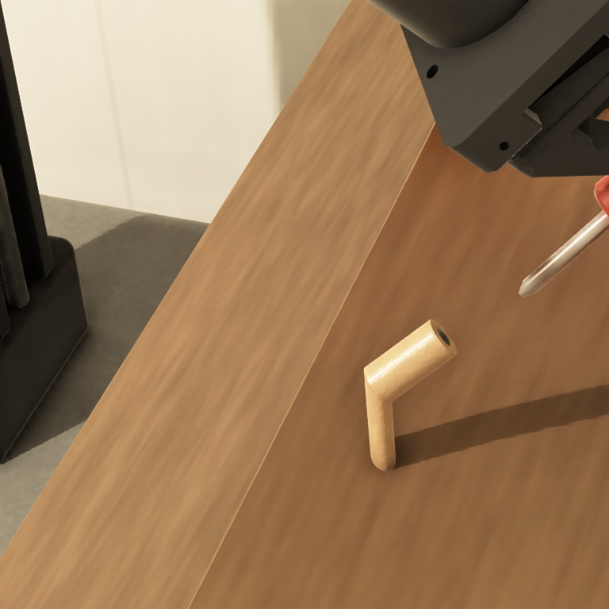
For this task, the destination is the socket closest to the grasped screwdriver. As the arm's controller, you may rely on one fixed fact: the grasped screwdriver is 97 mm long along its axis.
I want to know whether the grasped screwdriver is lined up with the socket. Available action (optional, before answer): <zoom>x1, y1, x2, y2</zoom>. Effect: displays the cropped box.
<zoom>369, 190, 609, 430</zoom>
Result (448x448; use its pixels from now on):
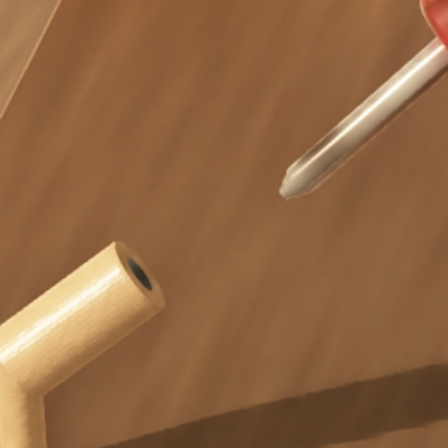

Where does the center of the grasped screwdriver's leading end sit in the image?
[282, 195]

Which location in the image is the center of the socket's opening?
[140, 274]

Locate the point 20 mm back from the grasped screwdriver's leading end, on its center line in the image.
[383, 111]

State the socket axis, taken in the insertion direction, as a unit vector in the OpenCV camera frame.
[-0.76, 0.58, 0.29]

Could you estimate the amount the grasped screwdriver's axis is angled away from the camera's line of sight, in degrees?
76 degrees

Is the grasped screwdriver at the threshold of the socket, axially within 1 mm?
No

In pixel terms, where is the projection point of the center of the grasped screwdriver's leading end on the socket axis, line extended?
[265, 182]

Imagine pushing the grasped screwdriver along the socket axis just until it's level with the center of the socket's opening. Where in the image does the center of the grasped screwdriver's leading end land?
[158, 285]

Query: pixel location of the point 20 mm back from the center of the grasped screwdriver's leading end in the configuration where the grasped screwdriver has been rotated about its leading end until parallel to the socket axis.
[388, 117]

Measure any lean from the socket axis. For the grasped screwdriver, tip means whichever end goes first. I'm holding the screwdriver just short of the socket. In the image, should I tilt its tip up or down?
Up

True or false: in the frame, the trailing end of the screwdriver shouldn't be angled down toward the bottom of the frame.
False

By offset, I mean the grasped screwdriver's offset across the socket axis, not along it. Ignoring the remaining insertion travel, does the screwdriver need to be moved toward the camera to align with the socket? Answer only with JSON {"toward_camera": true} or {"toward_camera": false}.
{"toward_camera": true}

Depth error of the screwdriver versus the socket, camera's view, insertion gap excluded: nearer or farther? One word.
farther
